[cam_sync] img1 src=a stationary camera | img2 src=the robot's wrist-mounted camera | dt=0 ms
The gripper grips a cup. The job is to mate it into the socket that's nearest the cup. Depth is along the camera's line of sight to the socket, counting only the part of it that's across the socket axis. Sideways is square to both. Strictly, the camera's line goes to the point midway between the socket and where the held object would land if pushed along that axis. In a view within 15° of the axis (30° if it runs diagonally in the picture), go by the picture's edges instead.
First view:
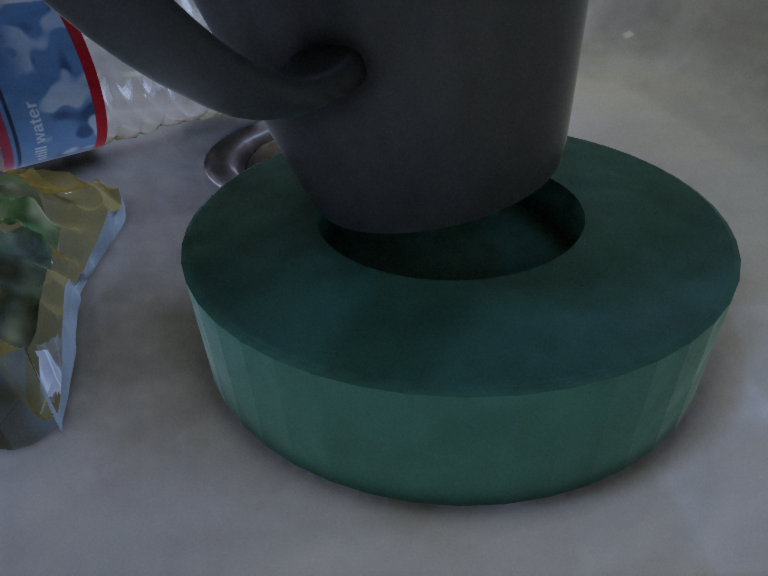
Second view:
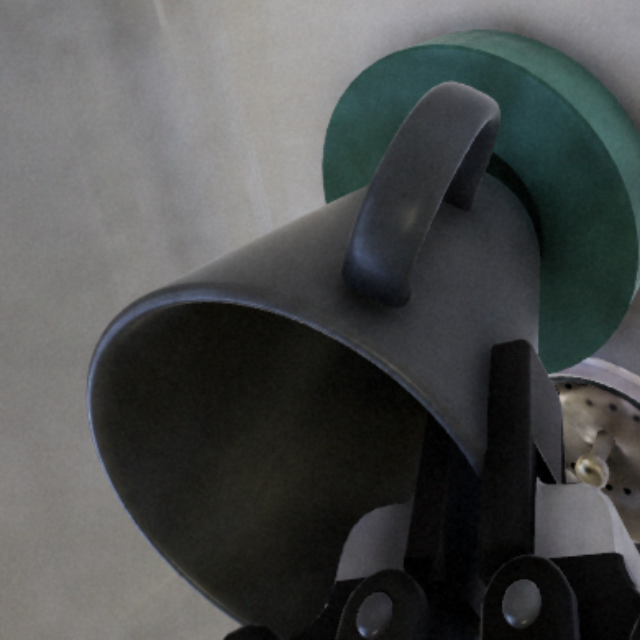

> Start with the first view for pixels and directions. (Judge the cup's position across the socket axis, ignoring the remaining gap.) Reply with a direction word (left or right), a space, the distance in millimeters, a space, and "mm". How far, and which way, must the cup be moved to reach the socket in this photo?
right 3.1 mm
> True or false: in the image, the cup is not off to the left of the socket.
False
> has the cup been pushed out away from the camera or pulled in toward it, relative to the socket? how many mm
pushed out away from the camera, 1.9 mm
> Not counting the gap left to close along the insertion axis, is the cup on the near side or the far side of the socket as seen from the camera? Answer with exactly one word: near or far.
far
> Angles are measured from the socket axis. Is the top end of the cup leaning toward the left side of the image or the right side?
Left side
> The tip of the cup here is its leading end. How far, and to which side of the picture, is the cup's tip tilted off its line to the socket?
11° to the right
